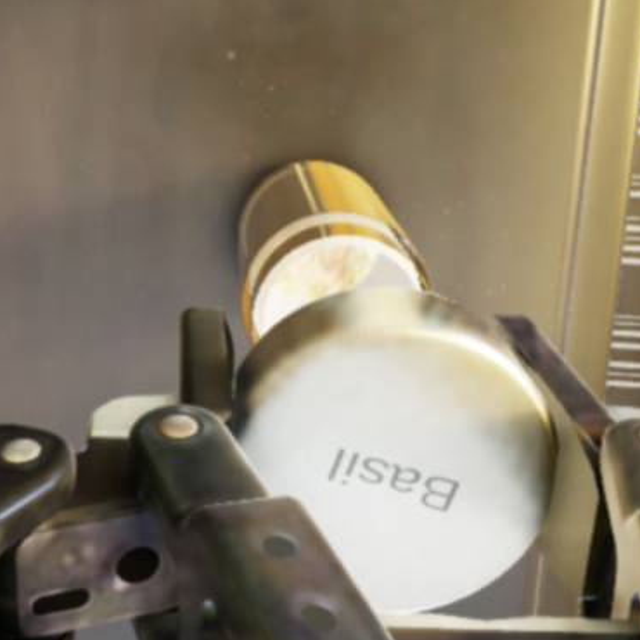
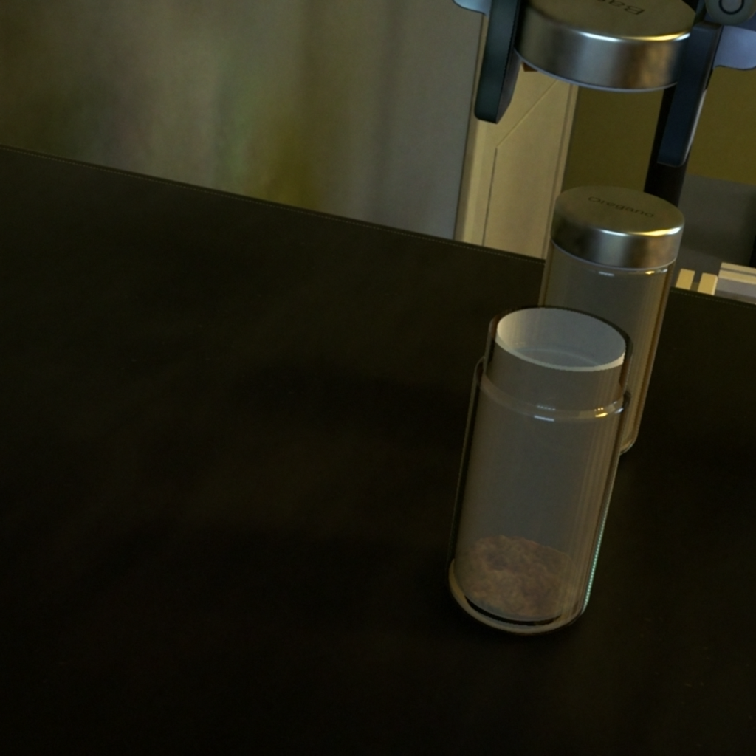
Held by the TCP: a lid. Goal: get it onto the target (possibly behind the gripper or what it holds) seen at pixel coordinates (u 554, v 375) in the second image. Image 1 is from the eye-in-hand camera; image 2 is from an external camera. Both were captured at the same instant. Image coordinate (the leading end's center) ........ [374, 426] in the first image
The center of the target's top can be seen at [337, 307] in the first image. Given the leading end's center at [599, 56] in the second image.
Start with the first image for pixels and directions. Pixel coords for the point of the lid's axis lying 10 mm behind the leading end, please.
[387, 464]
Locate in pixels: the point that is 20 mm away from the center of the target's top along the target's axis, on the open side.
[347, 335]
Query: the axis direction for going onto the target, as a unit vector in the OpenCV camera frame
[0.06, -0.19, 0.98]
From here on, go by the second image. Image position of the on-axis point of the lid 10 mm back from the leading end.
[607, 18]
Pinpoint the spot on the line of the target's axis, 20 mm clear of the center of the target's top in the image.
[566, 310]
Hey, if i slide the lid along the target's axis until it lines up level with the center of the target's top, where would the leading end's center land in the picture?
[546, 358]
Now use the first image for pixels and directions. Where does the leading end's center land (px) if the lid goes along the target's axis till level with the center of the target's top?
[321, 267]
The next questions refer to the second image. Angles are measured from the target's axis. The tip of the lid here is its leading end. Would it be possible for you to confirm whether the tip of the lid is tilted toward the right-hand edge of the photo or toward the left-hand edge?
It is tilted toward the left-hand edge.
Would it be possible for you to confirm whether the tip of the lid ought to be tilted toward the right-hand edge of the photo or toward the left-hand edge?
It ought to be tilted toward the right-hand edge.
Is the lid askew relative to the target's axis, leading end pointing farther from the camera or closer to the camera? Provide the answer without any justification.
farther
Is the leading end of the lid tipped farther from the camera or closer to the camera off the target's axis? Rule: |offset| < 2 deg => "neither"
farther
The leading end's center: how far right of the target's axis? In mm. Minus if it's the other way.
-3.1
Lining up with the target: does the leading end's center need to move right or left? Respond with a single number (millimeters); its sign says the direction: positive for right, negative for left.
3.1
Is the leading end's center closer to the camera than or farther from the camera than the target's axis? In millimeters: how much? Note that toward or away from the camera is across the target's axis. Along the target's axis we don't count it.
farther, 9.6 mm
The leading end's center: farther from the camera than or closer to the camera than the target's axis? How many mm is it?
farther, 9.6 mm
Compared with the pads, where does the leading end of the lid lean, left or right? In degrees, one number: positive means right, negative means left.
1
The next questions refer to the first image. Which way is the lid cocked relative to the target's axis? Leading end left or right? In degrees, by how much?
0 deg
